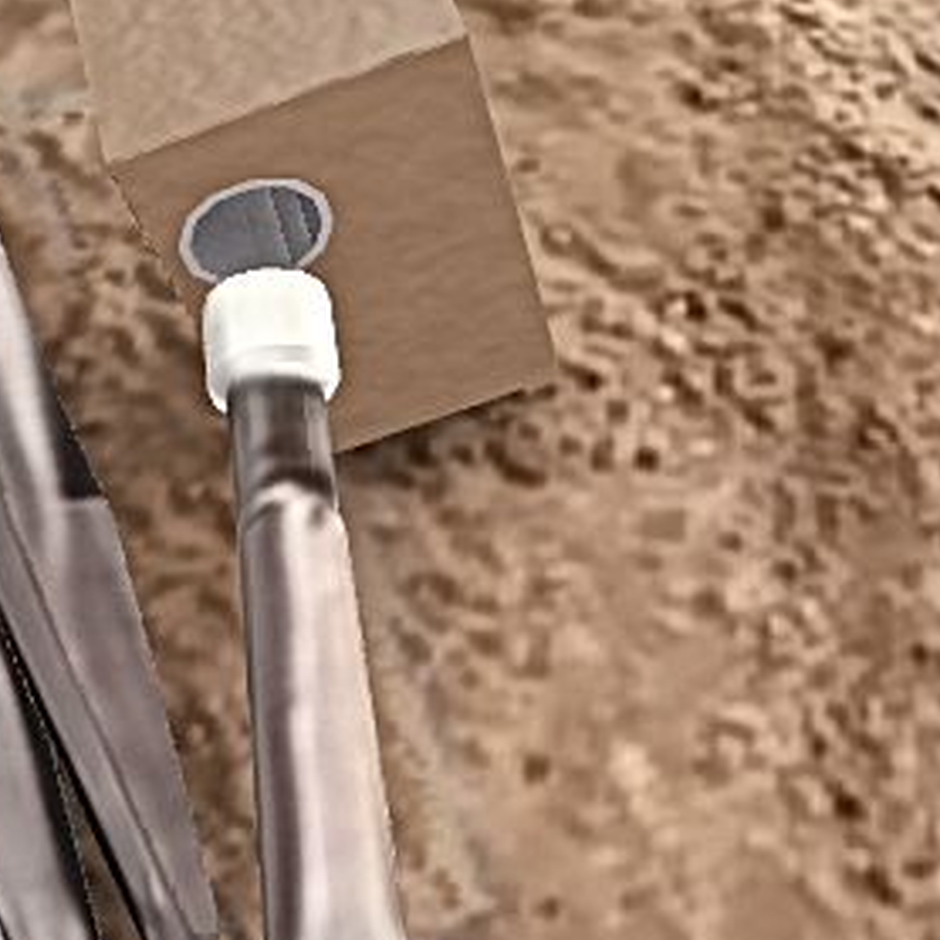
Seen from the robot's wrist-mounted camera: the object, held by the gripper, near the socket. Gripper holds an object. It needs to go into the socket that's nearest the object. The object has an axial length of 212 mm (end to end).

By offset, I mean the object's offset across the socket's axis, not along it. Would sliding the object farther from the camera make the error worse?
No

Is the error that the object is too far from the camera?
No

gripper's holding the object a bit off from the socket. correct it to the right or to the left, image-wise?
to the right

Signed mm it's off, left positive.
2 mm

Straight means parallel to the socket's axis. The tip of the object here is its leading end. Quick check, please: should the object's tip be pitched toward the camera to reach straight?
No

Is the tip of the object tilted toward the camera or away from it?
toward

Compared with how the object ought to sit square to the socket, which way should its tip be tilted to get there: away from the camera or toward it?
Away from the camera

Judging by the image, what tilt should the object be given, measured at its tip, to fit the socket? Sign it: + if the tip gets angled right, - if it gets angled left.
-8°
